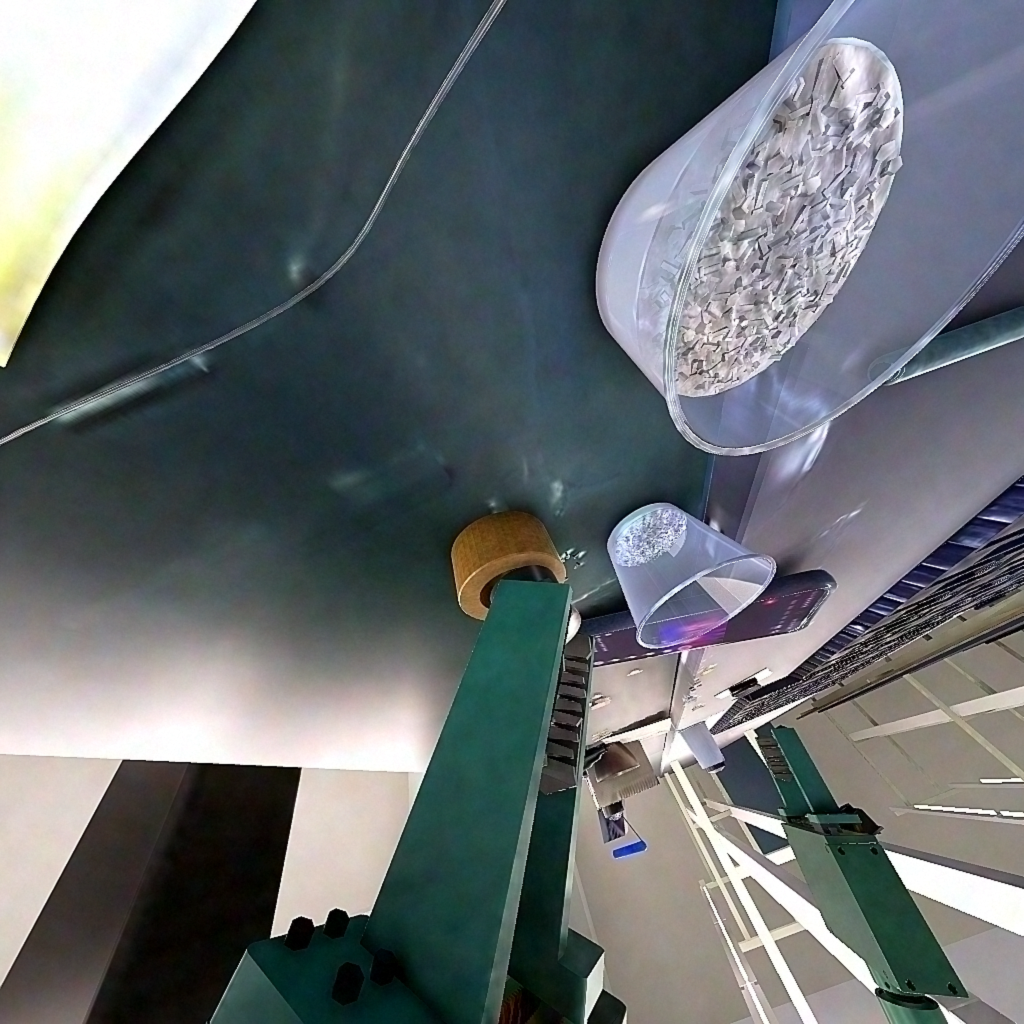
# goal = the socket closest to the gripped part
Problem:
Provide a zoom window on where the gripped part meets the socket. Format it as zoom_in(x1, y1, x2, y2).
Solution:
zoom_in(430, 470, 600, 640)
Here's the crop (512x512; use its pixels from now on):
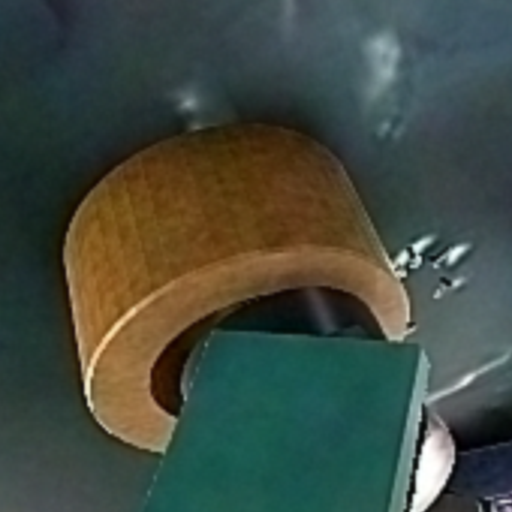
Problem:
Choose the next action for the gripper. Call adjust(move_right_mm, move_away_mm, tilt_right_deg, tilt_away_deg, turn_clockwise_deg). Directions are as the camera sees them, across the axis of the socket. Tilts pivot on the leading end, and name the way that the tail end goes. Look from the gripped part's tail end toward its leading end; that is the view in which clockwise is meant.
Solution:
adjust(-3.6, 2.8, -3, 5, 0)
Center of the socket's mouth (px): [254, 362]
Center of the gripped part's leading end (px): [280, 357]
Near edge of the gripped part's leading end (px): [258, 291]
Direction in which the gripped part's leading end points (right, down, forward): [-0.29, -0.57, 0.77]
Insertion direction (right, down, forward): [-0.26, -0.65, 0.72]
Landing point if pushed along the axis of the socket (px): [275, 343]
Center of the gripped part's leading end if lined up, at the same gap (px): [258, 376]
